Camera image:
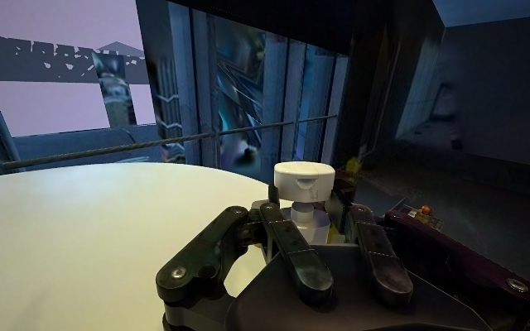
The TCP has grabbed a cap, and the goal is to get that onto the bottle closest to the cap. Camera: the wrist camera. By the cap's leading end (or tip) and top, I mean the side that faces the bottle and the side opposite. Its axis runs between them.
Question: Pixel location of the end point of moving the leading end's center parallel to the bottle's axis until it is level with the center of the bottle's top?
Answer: (300, 203)
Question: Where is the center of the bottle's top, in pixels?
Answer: (302, 206)
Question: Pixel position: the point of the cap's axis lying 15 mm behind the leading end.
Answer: (303, 176)
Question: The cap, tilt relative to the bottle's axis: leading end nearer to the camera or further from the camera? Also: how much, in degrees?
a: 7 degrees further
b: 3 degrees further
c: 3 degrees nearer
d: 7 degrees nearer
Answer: c
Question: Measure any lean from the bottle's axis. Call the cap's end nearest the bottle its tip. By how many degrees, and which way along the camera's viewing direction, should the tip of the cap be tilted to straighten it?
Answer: 3° away from the camera
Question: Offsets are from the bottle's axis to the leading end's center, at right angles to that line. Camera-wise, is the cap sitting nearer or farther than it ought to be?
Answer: farther
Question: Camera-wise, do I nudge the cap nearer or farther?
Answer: nearer
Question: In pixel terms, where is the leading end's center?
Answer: (301, 193)
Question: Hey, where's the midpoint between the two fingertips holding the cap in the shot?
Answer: (300, 194)
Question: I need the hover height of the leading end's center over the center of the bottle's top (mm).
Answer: 9
